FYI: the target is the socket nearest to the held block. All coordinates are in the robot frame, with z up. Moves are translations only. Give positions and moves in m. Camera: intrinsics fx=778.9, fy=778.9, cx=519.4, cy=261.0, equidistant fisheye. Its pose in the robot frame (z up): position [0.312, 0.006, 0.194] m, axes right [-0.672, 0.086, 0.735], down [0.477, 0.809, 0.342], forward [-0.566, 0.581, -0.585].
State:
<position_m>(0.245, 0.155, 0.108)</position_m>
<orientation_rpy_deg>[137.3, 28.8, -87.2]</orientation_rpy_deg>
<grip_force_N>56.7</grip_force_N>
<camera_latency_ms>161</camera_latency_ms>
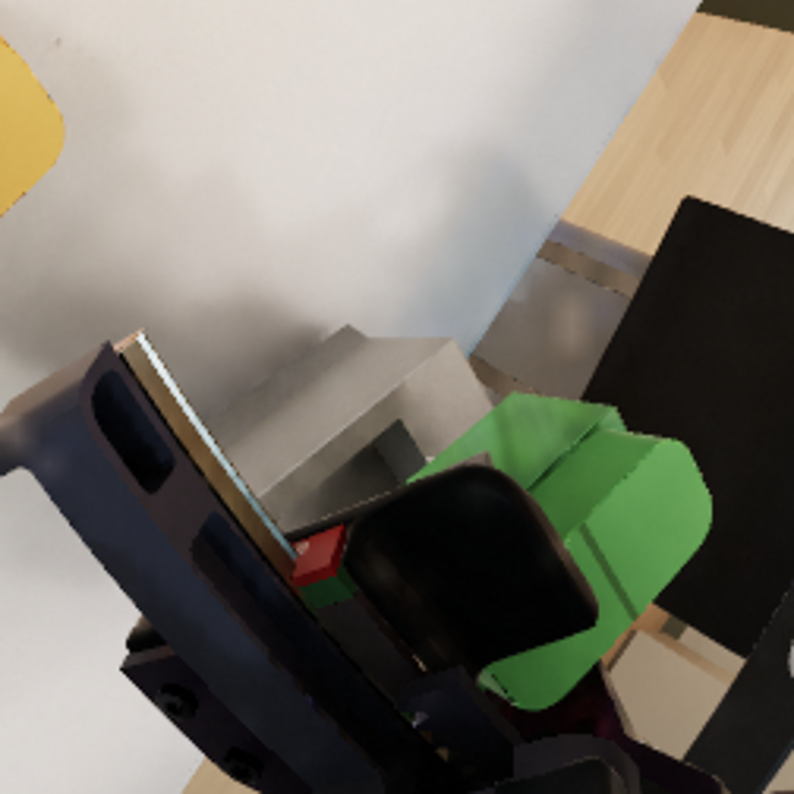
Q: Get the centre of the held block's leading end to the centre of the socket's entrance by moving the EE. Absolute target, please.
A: (0.265, 0.165, 0.085)
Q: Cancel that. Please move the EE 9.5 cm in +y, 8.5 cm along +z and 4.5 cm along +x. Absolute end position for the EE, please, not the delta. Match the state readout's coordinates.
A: (0.290, 0.250, 0.193)
